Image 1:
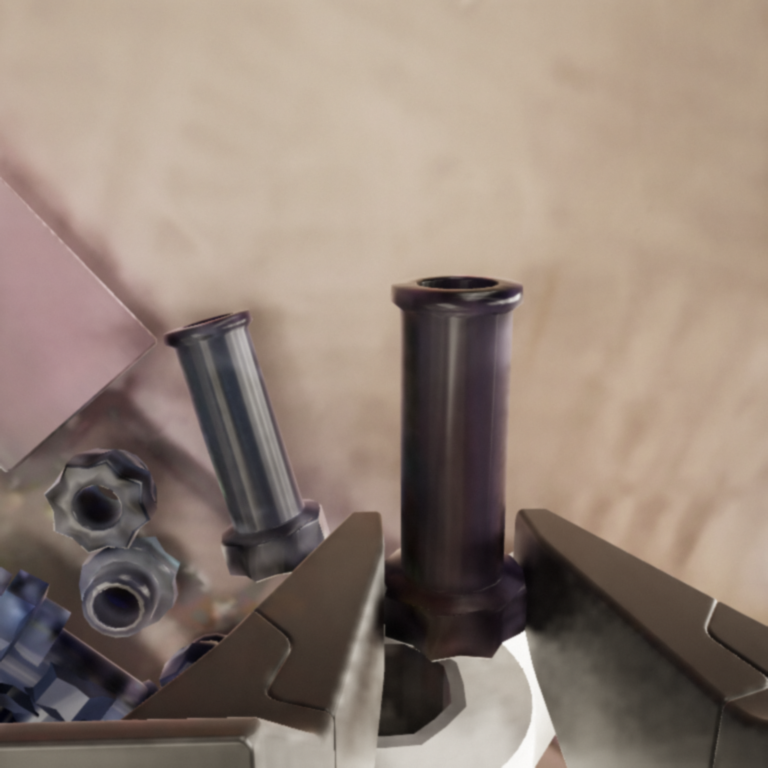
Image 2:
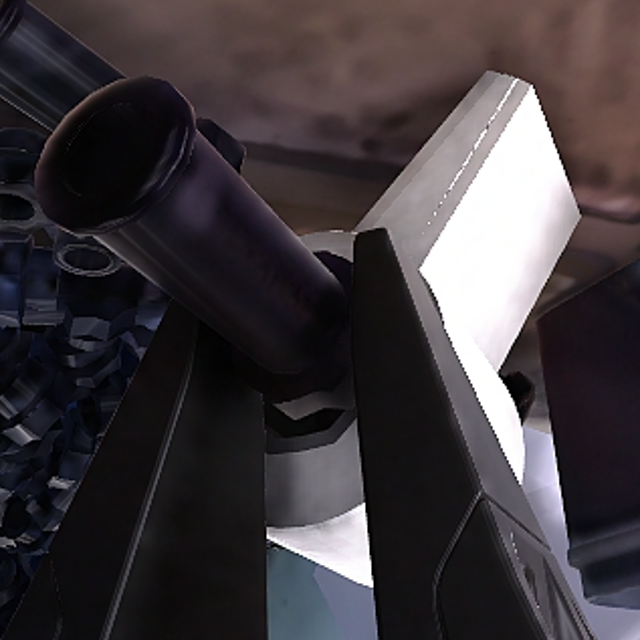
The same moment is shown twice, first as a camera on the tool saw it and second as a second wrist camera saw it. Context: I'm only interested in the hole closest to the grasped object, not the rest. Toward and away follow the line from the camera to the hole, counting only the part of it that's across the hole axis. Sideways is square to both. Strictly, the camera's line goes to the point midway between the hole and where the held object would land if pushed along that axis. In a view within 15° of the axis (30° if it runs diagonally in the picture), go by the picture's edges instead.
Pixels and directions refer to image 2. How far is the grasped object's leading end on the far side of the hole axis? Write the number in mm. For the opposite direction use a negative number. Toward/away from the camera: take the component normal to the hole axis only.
-9.5

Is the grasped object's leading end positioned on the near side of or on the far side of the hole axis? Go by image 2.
Near side

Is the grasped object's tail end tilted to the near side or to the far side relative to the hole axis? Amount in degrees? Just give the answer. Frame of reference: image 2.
Far side, 0.4°

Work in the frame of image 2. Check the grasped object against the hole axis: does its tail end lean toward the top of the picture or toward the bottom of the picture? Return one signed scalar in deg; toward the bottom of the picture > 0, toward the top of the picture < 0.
+0.8
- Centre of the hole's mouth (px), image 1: (379, 685)
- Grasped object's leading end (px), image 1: (451, 620)
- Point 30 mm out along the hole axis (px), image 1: (380, 495)
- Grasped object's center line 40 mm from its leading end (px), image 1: (456, 331)
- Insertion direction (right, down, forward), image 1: [0.00, 0.96, 0.28]
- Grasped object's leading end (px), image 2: (324, 344)
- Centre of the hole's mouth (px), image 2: (300, 365)
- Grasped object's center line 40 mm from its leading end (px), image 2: (144, 180)
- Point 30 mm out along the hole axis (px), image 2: (193, 272)
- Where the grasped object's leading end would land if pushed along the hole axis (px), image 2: (363, 382)
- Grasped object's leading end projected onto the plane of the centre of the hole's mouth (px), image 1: (448, 703)
